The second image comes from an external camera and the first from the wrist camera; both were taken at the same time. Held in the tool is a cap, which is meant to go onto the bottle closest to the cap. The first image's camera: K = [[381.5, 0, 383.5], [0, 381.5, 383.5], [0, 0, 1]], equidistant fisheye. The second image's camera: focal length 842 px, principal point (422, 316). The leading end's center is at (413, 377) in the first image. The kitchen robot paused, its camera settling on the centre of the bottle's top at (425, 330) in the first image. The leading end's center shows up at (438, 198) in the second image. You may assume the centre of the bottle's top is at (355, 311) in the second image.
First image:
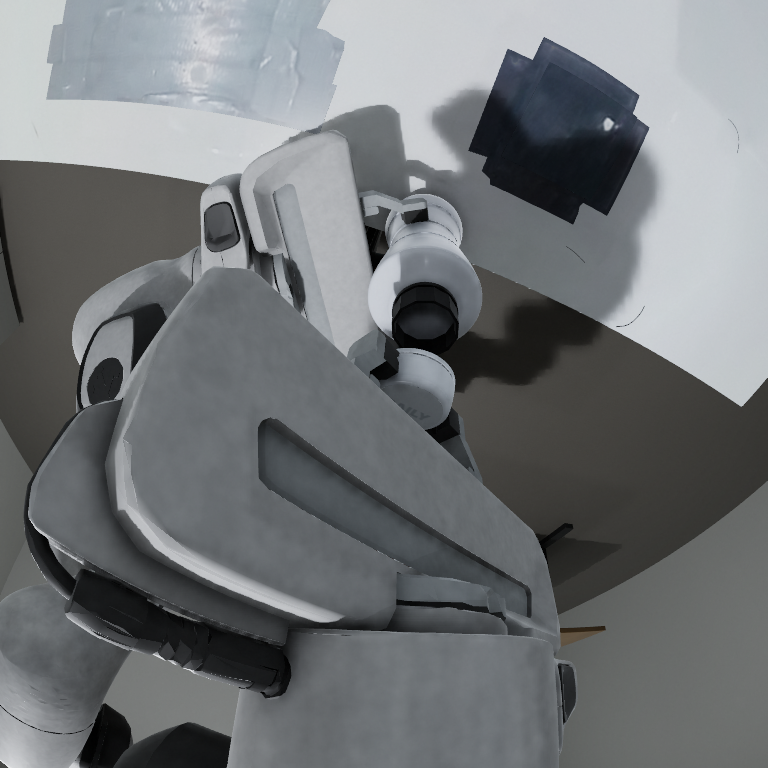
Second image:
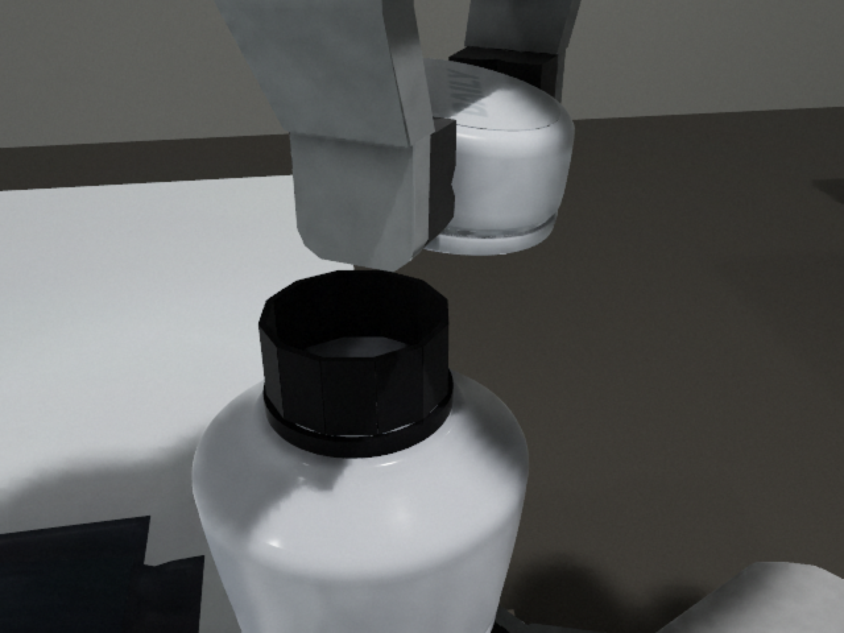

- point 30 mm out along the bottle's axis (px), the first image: (425, 367)
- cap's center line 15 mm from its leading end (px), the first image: (408, 401)
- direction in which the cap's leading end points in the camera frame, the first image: [0.21, -0.74, 0.64]
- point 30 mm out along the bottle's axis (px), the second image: (346, 149)
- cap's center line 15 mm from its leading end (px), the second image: (455, 114)
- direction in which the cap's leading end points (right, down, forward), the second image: [-0.18, 0.83, 0.53]
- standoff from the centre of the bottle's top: 20.5 mm
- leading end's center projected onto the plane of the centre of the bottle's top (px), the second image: (438, 304)
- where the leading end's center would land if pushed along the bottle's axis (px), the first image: (414, 352)
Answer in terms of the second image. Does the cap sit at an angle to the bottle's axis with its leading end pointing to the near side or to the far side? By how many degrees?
far side, 3.3°
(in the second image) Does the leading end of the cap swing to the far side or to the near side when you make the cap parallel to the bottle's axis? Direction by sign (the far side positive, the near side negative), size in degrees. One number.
-3.3
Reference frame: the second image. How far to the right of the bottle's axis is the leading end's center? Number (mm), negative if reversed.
15.0
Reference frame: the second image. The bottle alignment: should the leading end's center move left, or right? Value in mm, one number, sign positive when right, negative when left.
-15.0
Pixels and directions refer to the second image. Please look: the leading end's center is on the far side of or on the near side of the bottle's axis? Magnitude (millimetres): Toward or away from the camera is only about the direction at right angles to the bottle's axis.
far side, 1.8 mm
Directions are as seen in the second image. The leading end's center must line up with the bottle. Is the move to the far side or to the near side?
near side
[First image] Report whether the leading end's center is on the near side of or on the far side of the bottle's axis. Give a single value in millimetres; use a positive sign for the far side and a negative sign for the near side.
14.2
